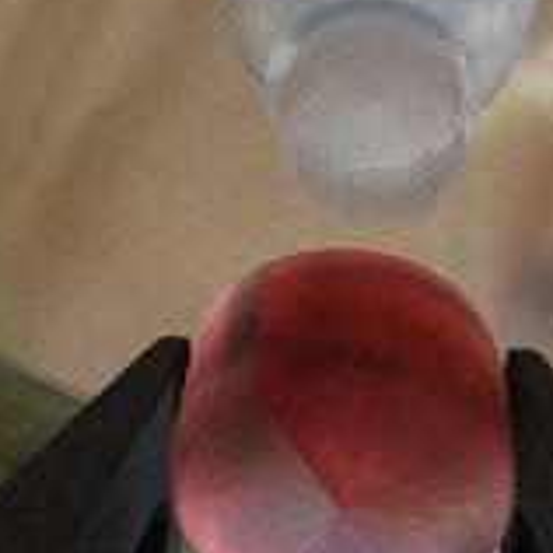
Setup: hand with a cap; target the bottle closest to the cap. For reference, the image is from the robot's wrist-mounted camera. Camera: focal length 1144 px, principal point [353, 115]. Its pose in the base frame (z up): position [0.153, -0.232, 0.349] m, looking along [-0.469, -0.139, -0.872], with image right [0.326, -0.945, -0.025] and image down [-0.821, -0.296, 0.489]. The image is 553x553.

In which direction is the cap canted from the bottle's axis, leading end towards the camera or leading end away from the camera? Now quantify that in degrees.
away, 1 degree
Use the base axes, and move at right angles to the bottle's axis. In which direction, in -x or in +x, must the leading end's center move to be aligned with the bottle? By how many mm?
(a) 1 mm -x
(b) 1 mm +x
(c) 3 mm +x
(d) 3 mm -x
b
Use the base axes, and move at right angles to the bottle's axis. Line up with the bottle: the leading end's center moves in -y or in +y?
-y
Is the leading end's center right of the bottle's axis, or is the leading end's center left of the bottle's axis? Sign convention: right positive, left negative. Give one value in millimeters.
-2
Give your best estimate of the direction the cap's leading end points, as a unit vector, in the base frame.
[-0.01, 0.01, -1.00]
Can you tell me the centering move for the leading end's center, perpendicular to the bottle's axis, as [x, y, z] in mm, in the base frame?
[1.5, -1.5, 0.0]
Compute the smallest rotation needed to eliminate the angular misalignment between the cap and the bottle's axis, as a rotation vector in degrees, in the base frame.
[0, -1, 0]
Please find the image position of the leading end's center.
[347, 378]
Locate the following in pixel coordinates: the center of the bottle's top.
[371, 148]
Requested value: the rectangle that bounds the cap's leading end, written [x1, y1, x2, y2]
[191, 248, 504, 492]
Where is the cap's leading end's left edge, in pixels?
[188, 373]
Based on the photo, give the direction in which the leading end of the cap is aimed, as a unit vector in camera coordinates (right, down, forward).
[0.02, -0.48, 0.88]
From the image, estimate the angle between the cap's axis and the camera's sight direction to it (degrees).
42 degrees
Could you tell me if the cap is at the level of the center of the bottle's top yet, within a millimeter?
no
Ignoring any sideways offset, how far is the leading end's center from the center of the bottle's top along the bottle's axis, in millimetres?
44 mm
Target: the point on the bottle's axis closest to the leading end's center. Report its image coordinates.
[365, 372]
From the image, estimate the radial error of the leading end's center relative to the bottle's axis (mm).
2 mm
